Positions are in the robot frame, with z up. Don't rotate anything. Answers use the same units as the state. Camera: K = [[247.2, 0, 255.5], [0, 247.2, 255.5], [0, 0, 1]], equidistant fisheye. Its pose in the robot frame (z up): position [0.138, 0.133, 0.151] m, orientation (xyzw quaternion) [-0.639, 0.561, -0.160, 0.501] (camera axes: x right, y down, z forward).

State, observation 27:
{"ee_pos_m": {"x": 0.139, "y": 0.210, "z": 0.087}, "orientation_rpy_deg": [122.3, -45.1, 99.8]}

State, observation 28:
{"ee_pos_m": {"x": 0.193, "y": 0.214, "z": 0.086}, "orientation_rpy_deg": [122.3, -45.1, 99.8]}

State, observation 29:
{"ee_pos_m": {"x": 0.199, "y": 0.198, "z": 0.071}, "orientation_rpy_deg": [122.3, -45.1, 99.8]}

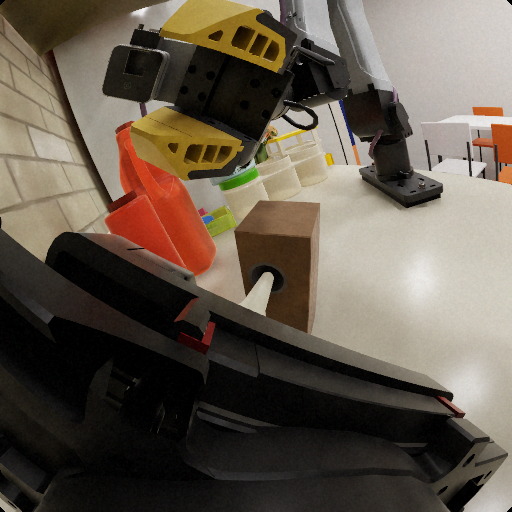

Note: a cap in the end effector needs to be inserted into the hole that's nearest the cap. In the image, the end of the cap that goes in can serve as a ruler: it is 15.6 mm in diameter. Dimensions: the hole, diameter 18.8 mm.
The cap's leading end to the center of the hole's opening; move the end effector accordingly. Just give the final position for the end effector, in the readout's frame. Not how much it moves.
{"x": 0.200, "y": 0.201, "z": 0.067}

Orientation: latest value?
[122.3, -45.1, 99.8]

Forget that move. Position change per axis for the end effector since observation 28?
{"x": 0.006, "y": -0.016, "z": -0.015}
